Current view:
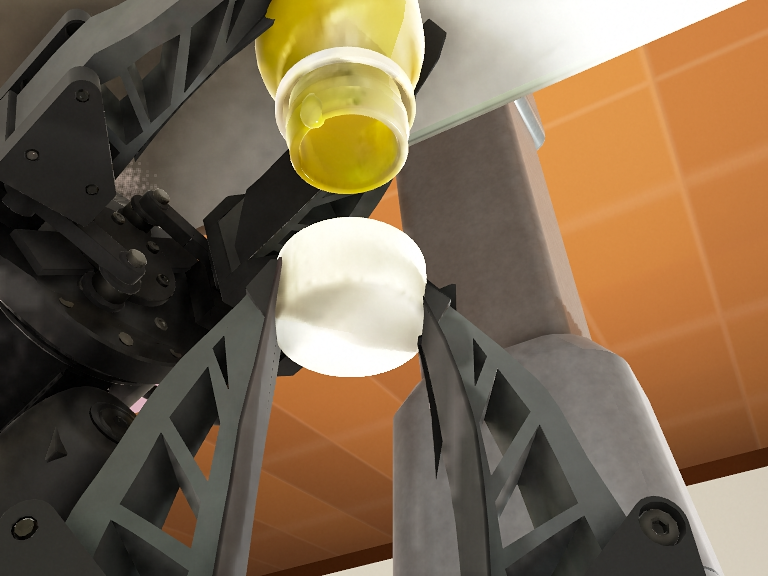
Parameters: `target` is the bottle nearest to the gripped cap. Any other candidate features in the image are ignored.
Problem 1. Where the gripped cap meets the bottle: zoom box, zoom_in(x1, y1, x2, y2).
zoom_in(140, 20, 520, 400)
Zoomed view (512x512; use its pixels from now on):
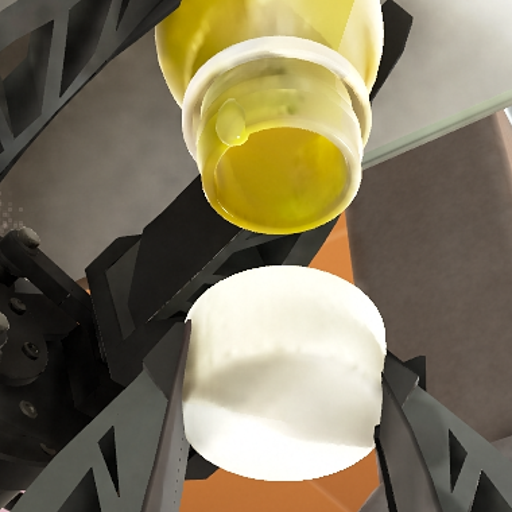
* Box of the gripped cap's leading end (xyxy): [183, 264, 384, 404]
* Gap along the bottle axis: 0.024 m
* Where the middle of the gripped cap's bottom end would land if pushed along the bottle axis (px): (275, 228)
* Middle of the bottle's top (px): (278, 180)

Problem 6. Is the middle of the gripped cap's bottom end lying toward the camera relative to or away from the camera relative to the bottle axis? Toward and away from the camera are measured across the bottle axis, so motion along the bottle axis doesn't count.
Away

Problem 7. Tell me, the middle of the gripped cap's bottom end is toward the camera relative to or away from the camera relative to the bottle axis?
Away

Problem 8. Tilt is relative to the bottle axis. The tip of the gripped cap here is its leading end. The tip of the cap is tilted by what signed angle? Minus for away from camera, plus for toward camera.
-7°

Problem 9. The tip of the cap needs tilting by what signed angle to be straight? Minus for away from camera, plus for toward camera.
+7°
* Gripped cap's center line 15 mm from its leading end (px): (284, 413)

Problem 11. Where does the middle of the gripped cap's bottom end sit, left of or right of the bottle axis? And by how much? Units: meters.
Left, 0.001 m
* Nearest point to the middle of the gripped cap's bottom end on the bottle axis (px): (287, 293)
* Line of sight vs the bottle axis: 44 deg
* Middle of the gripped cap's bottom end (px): (284, 339)
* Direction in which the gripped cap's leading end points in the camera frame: [-0.03, -0.73, 0.68]

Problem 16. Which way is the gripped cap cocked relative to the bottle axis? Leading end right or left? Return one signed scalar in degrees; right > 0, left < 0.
3

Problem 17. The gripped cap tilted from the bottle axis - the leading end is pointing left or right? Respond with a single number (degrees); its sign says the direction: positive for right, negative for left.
3
